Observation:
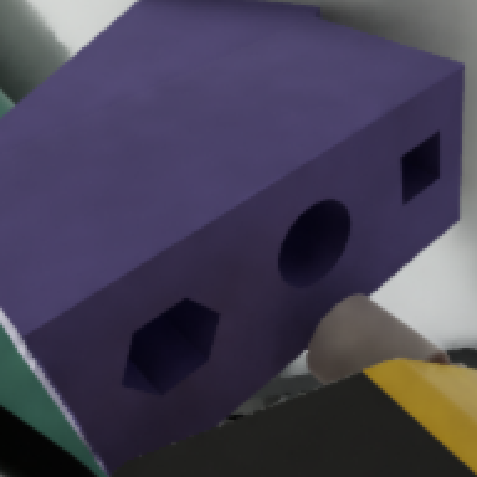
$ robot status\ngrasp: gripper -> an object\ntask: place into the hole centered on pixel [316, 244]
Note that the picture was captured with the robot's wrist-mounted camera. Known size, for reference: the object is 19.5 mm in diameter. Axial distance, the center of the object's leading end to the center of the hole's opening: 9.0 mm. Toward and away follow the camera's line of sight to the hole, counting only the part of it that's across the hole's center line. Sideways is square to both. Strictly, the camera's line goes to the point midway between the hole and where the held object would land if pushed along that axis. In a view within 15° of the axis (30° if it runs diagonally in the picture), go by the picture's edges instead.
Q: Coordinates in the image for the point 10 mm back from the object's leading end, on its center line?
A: (372, 359)
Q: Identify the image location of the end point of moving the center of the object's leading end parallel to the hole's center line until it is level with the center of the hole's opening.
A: (309, 311)
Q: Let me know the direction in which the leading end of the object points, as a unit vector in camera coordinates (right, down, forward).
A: [-0.73, -0.42, 0.54]
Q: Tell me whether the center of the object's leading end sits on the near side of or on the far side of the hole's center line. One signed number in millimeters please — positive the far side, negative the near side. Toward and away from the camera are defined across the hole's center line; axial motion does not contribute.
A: 12.0
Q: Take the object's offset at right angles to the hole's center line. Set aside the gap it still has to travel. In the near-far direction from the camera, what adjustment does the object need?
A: Move it nearer the camera.
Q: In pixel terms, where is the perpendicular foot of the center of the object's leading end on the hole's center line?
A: (346, 263)
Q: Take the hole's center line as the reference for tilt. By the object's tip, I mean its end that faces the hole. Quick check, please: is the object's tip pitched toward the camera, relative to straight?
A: Yes
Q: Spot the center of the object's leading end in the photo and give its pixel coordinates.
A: (337, 332)
